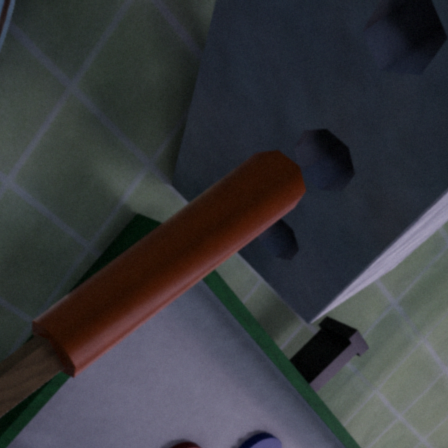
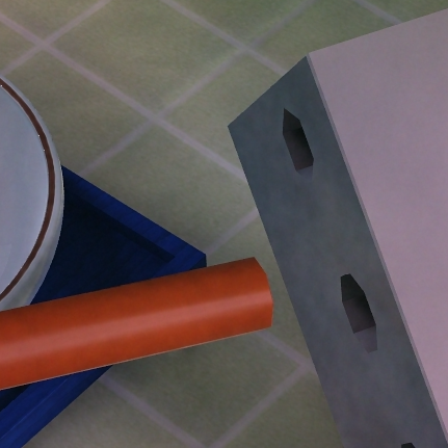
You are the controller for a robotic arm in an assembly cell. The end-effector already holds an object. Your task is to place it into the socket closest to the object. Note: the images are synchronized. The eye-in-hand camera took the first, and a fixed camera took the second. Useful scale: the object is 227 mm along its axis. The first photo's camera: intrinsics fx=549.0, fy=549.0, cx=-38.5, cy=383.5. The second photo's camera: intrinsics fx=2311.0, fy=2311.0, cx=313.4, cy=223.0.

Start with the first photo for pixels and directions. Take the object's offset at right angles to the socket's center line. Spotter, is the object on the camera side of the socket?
Yes
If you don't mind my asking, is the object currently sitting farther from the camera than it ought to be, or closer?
closer
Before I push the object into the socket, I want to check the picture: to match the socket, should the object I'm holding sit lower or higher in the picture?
lower
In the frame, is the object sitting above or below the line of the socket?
Above
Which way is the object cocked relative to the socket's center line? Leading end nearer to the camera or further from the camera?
further
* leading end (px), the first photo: [276, 179]
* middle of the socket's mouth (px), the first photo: [323, 160]
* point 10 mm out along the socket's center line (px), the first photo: [292, 181]
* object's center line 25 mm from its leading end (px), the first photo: [203, 235]
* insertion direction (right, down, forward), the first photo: [0.83, -0.56, -0.03]
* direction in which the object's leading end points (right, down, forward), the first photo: [0.79, -0.60, 0.10]
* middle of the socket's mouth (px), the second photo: [358, 313]
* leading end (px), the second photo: [259, 293]
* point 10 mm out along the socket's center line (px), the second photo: [318, 327]
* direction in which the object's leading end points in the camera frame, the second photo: [0.91, -0.19, 0.37]
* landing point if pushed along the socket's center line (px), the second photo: [342, 264]
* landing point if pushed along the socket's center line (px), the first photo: [343, 133]
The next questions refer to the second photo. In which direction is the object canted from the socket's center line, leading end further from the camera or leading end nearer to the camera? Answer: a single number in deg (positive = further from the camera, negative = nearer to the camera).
5.0
